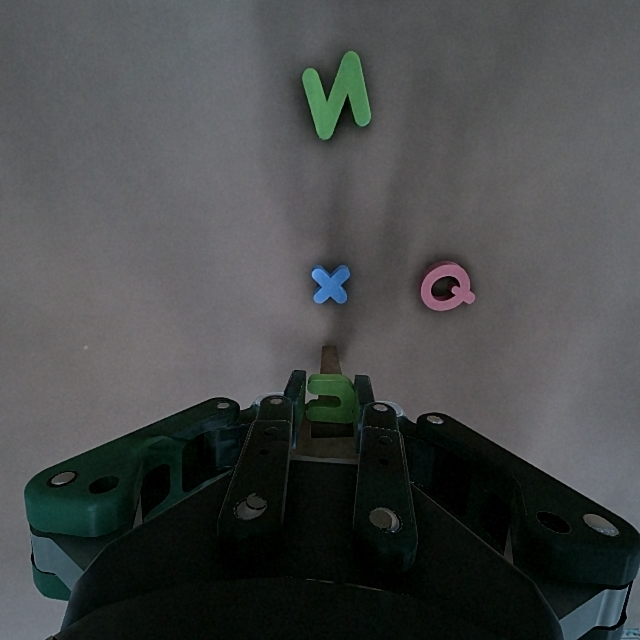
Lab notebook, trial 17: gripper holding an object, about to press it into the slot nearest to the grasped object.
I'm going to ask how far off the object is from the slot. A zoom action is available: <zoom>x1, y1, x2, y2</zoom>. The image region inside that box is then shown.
<zoom>270, 320, 390, 440</zoom>
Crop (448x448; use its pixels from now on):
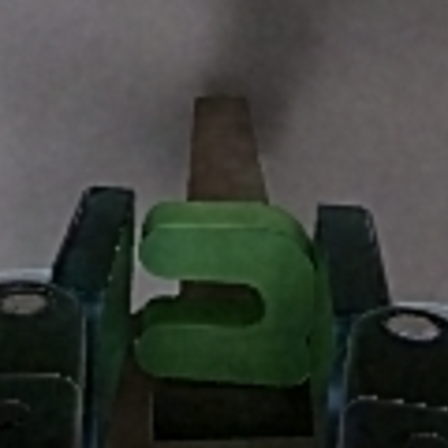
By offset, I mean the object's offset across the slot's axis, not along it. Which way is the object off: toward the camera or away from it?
Away from the camera, 3 mm.
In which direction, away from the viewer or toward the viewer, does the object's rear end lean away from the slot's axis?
Away
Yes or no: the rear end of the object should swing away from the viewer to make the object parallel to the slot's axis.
No
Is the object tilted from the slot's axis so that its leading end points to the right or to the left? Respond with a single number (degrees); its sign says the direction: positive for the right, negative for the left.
-1
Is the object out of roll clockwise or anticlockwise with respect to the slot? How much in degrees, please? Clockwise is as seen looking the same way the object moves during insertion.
Clockwise, 3°
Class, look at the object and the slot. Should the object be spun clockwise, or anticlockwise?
anticlockwise
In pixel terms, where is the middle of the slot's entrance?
[241, 412]
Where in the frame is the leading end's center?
[227, 369]
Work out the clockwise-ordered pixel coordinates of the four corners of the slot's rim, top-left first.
[150, 390], [329, 385], [337, 435], [149, 441]
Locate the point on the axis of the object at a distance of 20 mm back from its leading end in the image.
[228, 235]
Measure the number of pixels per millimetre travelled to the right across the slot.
7.2
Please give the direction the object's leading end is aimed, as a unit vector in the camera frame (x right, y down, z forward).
[0.00, 0.97, 0.23]
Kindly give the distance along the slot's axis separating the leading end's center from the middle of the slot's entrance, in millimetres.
5 mm
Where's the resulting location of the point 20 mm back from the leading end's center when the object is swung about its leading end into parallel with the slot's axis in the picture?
[225, 255]
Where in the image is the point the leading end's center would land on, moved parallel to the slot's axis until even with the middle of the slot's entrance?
[228, 395]
